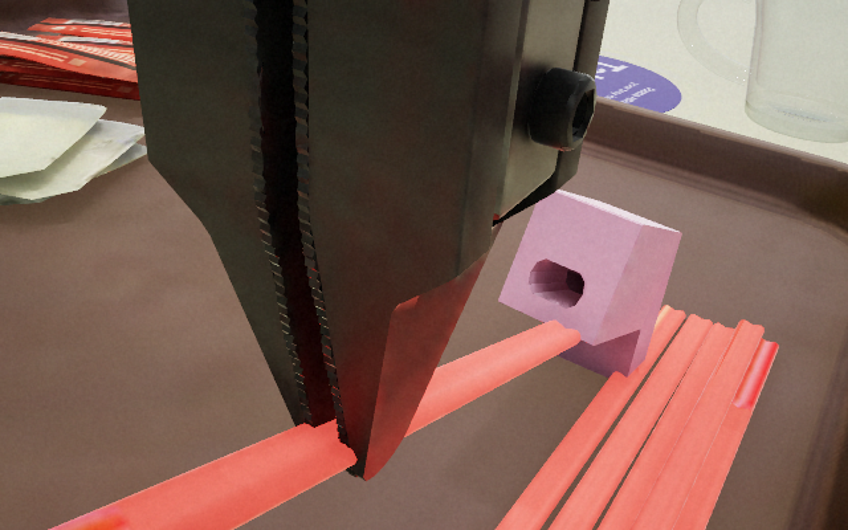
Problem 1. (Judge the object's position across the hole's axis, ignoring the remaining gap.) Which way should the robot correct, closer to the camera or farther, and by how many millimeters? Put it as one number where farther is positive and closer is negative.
+1.4 mm

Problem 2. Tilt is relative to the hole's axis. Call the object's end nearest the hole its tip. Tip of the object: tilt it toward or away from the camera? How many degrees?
Away, 3°

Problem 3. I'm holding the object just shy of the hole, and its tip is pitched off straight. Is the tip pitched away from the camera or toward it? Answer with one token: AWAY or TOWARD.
TOWARD

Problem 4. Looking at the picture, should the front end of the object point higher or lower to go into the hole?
lower

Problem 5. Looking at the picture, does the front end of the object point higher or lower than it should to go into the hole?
higher

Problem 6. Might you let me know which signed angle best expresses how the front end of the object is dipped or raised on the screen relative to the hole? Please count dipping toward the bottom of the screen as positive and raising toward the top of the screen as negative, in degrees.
-4°

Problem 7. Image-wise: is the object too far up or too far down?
Too far down
